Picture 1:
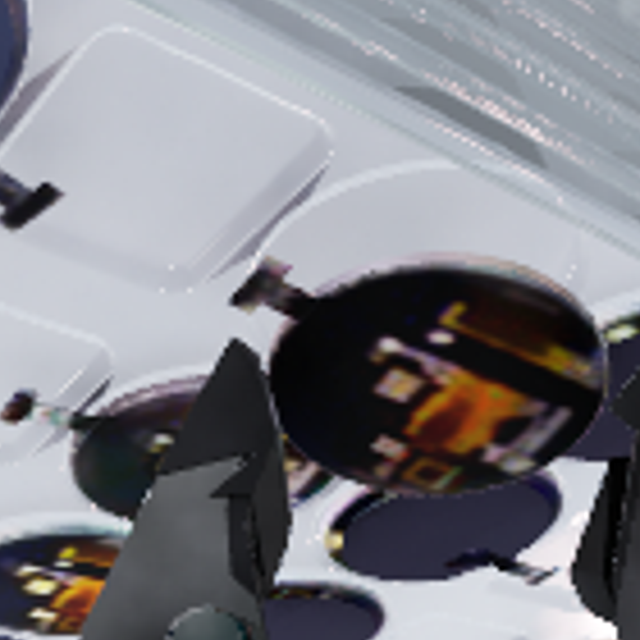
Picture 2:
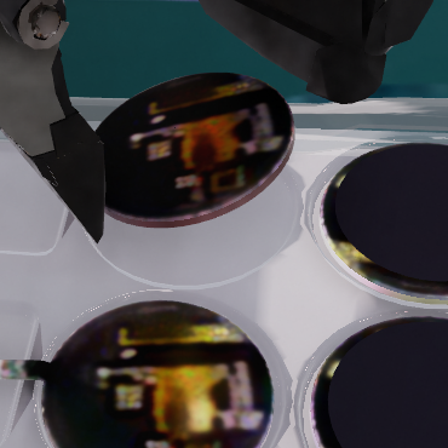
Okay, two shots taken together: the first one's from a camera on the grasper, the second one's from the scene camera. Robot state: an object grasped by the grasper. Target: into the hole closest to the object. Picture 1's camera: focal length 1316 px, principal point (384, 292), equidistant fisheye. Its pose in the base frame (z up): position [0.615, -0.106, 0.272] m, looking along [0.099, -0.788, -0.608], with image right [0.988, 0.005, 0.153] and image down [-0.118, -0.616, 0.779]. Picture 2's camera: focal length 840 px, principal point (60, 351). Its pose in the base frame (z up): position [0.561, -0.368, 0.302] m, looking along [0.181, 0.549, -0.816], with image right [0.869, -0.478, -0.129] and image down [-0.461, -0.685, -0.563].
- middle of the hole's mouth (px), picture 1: (419, 291)
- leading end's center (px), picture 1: (437, 375)
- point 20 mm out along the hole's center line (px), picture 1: (444, 408)
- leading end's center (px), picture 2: (186, 151)
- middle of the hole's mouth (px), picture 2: (188, 201)
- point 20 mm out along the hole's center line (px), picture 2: (188, 134)
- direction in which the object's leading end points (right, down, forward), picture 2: [0.32, 0.58, 0.75]
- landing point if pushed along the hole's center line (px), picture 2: (186, 200)
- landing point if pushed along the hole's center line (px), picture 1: (418, 289)
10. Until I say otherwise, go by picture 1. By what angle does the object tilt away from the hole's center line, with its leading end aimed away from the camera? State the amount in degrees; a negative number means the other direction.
9.4
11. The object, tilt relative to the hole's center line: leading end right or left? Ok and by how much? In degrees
right, 7.1°
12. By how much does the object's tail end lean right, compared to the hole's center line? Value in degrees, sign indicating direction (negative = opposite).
-7.1
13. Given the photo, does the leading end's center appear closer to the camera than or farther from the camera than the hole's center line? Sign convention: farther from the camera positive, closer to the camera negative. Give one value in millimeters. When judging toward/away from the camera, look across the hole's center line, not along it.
-0.5
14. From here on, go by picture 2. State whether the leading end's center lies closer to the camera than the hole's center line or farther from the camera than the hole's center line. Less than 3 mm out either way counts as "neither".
neither
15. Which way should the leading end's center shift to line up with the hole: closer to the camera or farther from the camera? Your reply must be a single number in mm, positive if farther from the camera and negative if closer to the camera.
-0.3
